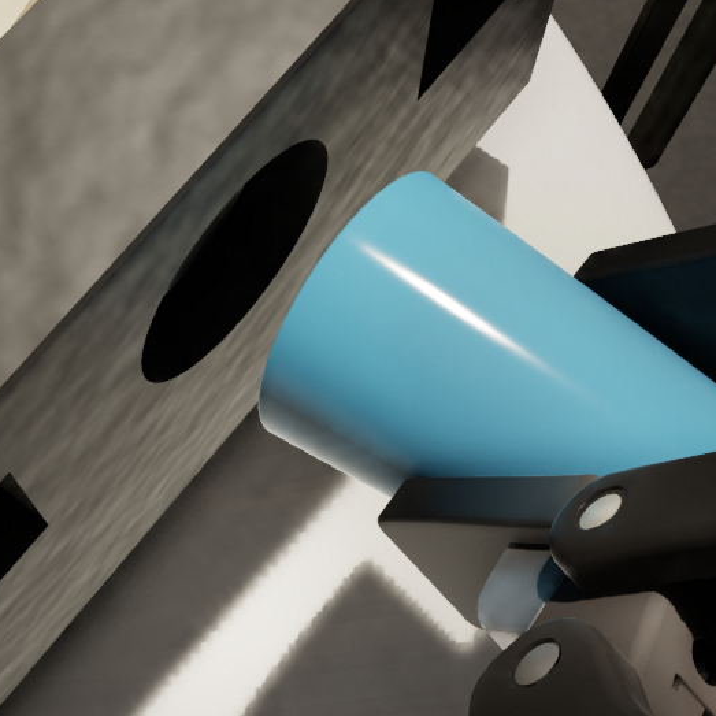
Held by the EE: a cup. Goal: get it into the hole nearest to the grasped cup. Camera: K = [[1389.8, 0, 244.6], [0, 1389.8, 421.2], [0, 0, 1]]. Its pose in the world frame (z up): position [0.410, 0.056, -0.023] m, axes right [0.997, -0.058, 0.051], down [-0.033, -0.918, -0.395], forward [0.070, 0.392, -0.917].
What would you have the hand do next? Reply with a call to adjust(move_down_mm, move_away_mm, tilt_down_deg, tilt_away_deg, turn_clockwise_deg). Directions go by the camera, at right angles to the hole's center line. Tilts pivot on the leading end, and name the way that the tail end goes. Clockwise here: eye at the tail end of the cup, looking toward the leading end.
adjust(4.8, 5.1, 4, 6, 0)
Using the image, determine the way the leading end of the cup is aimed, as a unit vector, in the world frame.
[-0.74, 0.66, -0.12]
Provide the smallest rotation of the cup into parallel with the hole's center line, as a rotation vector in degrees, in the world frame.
[5, 5, -1]
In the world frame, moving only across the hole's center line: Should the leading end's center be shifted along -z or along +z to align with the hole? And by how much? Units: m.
0.0067 m -z
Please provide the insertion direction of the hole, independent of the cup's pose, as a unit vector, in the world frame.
[-0.74, 0.68, 0.00]
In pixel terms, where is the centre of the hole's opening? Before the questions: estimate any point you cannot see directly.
(237, 264)
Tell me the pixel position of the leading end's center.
(349, 304)
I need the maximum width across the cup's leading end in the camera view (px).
304
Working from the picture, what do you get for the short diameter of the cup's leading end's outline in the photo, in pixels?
92
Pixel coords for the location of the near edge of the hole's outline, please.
(198, 238)
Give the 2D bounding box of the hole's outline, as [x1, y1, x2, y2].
[142, 140, 327, 382]
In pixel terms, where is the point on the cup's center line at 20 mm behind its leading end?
(471, 381)
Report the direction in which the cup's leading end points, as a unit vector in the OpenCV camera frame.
[-0.78, -0.54, 0.32]
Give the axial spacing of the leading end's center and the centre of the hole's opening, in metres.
0.0176
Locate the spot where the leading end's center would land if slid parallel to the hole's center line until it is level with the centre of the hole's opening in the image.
(249, 230)
